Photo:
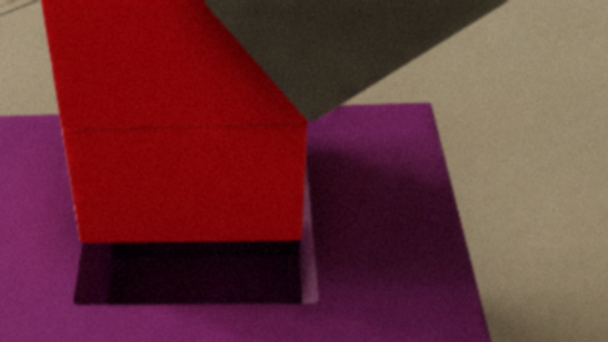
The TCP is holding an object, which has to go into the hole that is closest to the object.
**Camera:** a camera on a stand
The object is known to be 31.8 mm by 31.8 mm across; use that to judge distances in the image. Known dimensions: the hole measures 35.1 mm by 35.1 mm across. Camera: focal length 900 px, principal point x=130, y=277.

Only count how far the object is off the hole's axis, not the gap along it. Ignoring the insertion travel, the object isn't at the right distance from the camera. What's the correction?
Bring it closer to the camera.

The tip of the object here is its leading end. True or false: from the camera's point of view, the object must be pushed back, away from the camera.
False

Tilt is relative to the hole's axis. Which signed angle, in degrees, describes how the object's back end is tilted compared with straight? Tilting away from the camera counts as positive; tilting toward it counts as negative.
+5°

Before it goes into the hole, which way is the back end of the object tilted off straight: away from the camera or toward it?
The back end is tilted 5° away from the camera.
